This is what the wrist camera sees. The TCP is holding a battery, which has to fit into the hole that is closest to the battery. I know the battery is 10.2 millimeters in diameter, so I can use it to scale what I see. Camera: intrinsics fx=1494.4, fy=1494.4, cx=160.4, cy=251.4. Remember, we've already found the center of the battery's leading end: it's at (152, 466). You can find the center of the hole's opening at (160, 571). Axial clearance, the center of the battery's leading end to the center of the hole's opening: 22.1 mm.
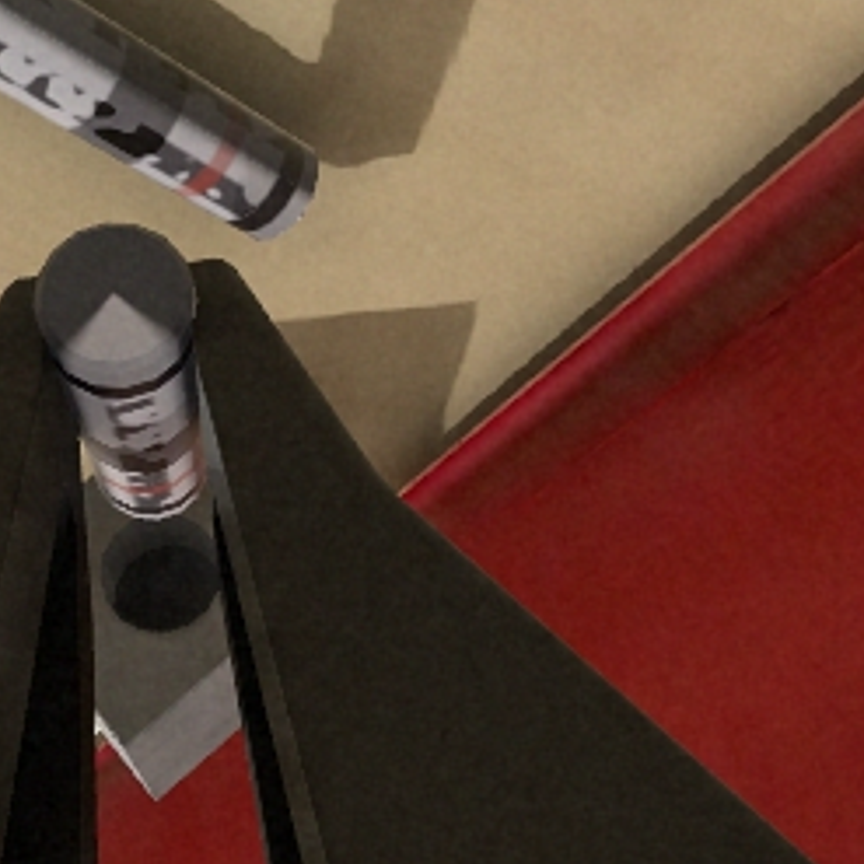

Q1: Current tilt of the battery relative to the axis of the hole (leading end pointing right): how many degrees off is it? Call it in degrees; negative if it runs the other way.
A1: -1
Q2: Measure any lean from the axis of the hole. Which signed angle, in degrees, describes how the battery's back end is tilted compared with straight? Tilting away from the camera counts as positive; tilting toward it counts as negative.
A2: -7°
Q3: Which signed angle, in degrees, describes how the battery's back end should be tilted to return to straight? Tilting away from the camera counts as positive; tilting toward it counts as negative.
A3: +7°
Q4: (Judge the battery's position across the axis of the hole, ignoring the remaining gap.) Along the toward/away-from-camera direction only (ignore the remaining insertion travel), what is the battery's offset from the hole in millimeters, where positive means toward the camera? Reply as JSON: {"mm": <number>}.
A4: {"mm": -2.4}
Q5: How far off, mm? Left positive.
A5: -2.3 mm
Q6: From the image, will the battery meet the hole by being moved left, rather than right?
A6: Yes
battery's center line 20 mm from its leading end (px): (138, 402)
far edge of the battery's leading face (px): (136, 414)
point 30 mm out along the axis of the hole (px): (125, 466)
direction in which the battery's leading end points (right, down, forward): [0.05, 0.38, 0.92]
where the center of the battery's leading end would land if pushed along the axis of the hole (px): (174, 543)
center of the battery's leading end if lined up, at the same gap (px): (136, 497)
